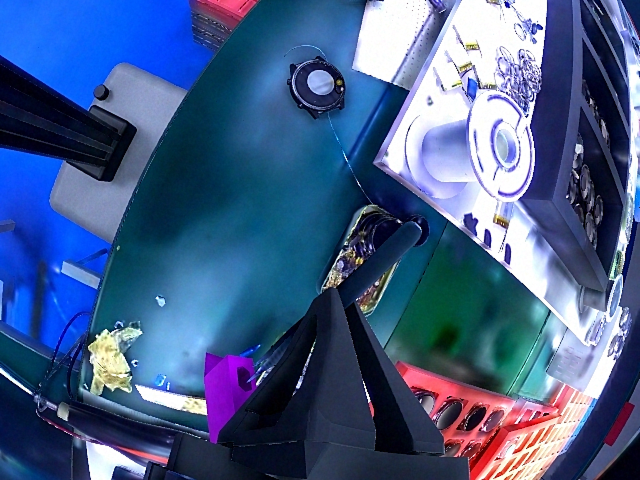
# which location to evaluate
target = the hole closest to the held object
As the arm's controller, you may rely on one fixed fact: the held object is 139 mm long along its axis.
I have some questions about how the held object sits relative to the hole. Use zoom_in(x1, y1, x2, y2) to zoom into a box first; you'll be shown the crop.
zoom_in(220, 320, 320, 420)
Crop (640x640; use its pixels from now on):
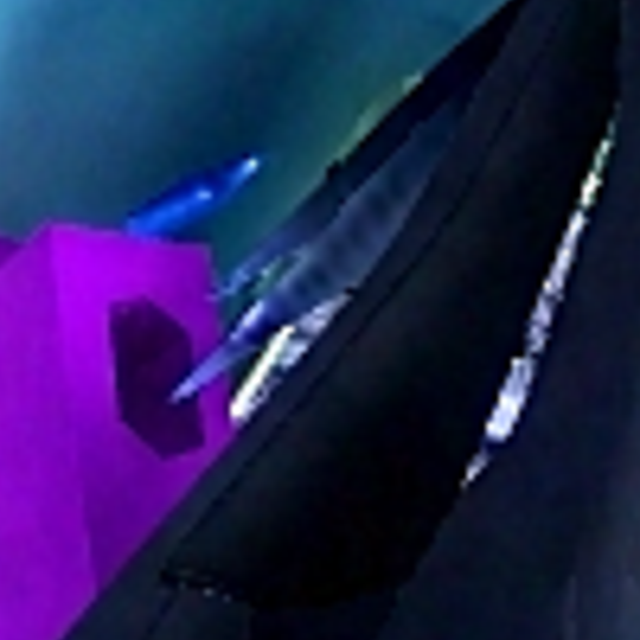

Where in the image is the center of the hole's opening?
[155, 376]

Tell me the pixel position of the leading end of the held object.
[191, 348]

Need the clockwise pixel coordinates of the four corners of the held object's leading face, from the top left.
[207, 294], [215, 299], [175, 404], [165, 399]

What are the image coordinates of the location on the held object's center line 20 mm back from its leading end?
[285, 272]

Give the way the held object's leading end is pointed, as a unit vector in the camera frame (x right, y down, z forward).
[-0.60, 0.66, 0.45]

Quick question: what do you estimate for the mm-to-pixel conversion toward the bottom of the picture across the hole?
9.7

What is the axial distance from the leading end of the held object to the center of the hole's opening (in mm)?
5.6

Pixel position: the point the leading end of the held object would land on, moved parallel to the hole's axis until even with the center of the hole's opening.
[166, 368]

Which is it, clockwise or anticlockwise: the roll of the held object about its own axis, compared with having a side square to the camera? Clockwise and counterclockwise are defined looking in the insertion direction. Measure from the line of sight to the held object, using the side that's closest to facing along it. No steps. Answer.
anticlockwise

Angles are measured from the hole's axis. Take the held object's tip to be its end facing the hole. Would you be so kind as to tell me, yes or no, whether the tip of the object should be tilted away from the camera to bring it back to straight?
No

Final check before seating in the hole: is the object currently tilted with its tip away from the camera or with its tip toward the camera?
It is tilted with its tip 2.1° away from the camera.

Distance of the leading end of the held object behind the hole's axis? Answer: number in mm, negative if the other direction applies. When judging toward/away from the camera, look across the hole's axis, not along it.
1.8
